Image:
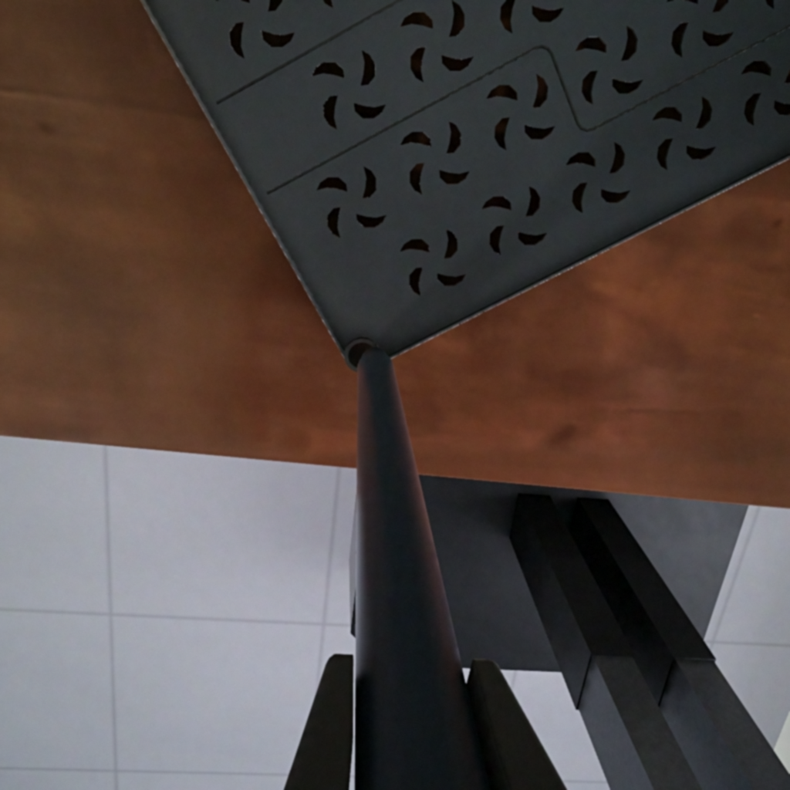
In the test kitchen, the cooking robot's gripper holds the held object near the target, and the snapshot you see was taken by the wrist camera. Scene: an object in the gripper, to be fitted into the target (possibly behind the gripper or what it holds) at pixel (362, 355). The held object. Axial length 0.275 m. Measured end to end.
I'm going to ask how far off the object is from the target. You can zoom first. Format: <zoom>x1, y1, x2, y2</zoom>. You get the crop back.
<zoom>310, 310, 410, 410</zoom>
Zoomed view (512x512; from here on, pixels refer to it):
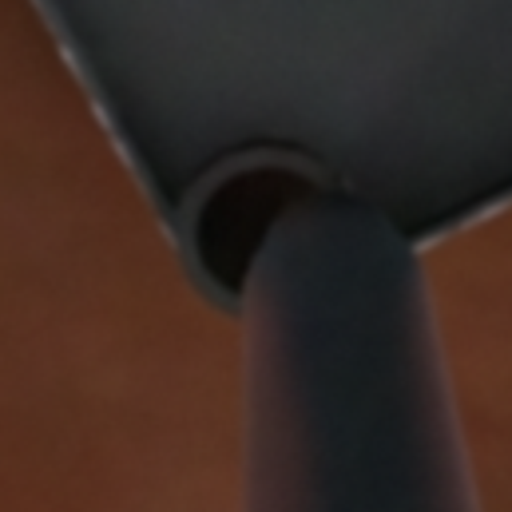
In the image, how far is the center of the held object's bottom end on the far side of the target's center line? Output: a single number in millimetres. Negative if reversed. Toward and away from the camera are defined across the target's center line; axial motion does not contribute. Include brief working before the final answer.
Leading end at (331, 260), target at (267, 235)
Gap along the axis ≈ 1.8 mm
Pushed straight in, it lands at (331, 253)
Its miss has a component of 25.6 px to the far side
Scale that way ≈ 10.52 px/mm
Offset = 25.6 / 10.52 = 2.4 mm
=> 2.4
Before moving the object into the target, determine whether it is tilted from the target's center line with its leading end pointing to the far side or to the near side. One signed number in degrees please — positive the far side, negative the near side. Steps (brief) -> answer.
Leading end at (331, 260)
50 mm back along its center line: (345, 389)
If it were straight, that would be at (361, 474)
The difference has a component of 84.1 px to the near side
At about 12.03 px/mm, that's 84.1 / 12.03 = 7.0 mm
Its tail end leans asin(7.0 / 50) = 8° that way, so its leading end points to the far side
=> 8
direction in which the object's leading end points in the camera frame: [-0.05, -0.24, 0.97]
